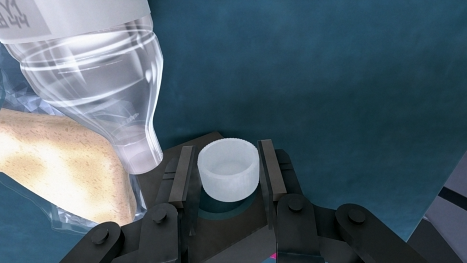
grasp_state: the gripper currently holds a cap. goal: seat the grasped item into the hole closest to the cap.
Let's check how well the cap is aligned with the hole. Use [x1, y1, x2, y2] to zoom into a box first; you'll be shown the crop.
[150, 103, 310, 263]
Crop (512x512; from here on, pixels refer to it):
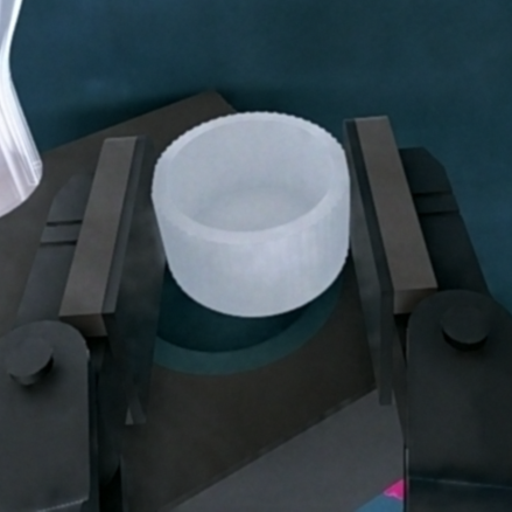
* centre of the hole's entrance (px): (224, 272)
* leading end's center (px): (258, 248)
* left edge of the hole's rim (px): (130, 287)
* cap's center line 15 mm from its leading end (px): (251, 182)
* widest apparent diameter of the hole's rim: 190 px
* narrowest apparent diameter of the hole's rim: 143 px
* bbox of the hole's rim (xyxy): [130, 206, 319, 352]
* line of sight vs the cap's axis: 44°
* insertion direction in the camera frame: [0.08, 0.82, 0.57]
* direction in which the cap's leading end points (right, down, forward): [0.07, 0.82, 0.57]
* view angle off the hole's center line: 43°
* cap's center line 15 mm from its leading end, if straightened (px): (250, 182)
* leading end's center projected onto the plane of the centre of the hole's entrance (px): (261, 277)
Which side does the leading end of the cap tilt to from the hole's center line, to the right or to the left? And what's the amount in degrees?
0°
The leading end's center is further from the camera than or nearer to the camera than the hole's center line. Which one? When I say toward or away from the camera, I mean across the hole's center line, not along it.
nearer
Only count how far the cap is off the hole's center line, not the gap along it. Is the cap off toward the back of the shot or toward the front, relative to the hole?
Toward the front
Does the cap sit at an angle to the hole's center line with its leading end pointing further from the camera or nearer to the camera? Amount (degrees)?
further, 1°
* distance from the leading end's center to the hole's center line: 6.8 mm
